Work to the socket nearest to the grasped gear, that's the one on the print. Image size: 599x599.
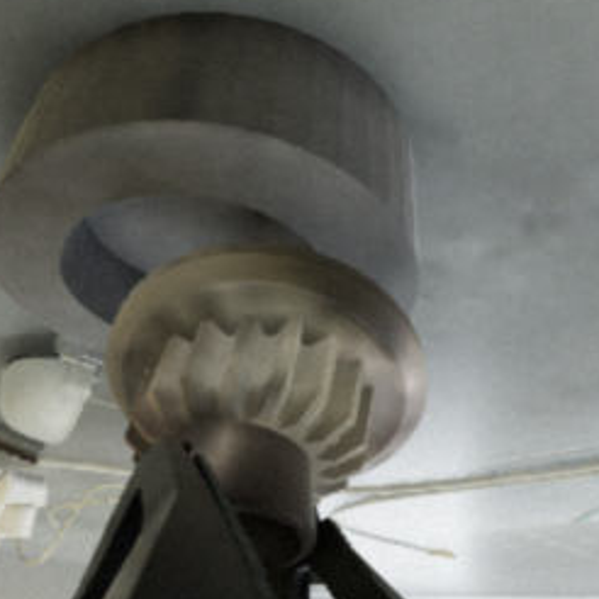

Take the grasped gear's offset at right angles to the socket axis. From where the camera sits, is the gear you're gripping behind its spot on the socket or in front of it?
In front
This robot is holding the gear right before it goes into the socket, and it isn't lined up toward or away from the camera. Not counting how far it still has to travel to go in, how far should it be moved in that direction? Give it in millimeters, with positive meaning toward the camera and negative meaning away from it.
-16.5 mm
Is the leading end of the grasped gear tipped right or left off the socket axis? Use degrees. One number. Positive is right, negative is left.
4.9
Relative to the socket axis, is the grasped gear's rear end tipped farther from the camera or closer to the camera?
closer
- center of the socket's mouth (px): [193, 288]
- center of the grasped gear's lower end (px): [264, 378]
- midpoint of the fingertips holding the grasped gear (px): [235, 496]
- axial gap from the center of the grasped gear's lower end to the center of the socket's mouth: 33.5 mm
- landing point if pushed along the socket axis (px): [276, 268]
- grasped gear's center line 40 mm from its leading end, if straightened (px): [247, 538]
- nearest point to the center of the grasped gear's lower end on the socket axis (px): [175, 390]
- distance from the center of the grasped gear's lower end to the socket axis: 27.9 mm
